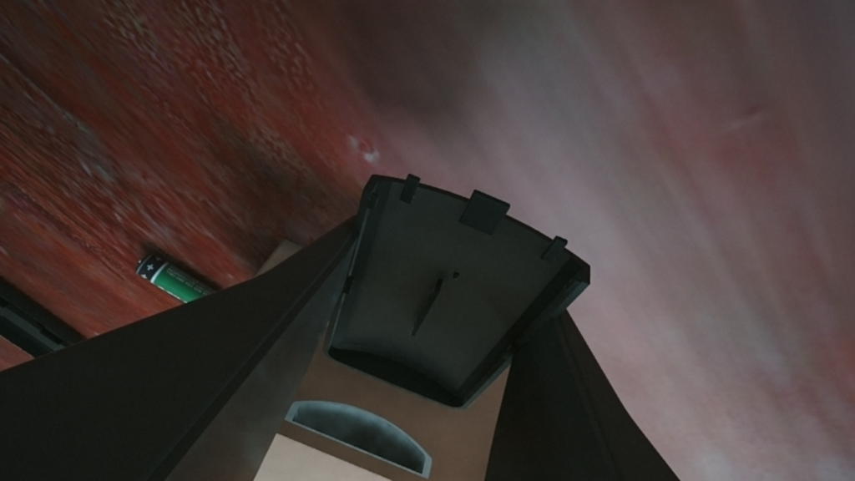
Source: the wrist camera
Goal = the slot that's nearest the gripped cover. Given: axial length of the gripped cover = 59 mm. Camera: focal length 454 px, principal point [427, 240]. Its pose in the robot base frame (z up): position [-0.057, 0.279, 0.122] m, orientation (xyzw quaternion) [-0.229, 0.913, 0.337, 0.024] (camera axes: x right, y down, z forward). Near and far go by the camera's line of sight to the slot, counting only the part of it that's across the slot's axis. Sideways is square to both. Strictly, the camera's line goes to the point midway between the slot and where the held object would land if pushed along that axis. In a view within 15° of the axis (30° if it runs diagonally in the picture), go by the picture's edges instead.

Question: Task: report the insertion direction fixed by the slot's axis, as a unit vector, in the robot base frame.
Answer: [-0.07, 1.00, 0.00]
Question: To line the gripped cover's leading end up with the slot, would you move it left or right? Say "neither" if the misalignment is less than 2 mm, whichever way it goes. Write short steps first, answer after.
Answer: Leading end at [395, 372], slot at [363, 430]
Gap along the axis ≈ 31.3 mm
Pushed straight in, it lands at [363, 428]
Its miss has a component of 1.2 px left
Scale that way ≈ 3.52 px/mm
Offset = 1.2 / 3.52 = 0.3 mm
=> neither
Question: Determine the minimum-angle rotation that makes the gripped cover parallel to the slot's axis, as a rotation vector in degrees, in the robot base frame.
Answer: [7, 0, -2]
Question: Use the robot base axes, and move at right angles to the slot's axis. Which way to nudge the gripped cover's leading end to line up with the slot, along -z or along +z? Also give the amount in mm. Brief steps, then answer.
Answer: Move right ≈ 0.3 mm, along [-0.98, -0.07, 0.20]
Move farther from the camera ≈ -0.4 mm, along [-0.20, -0.01, -0.98]
z: 0.3 × 0.2 + -0.4 × -0.98 = 0.5 mm
=> 0.5 mm +z
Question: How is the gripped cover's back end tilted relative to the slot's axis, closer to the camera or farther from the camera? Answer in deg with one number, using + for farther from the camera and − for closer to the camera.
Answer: -7
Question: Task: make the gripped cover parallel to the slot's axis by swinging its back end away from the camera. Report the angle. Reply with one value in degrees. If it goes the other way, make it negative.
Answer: 7
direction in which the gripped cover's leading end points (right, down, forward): [-0.29, 0.63, 0.73]
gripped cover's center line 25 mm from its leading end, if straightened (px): [431, 310]
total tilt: 7 deg
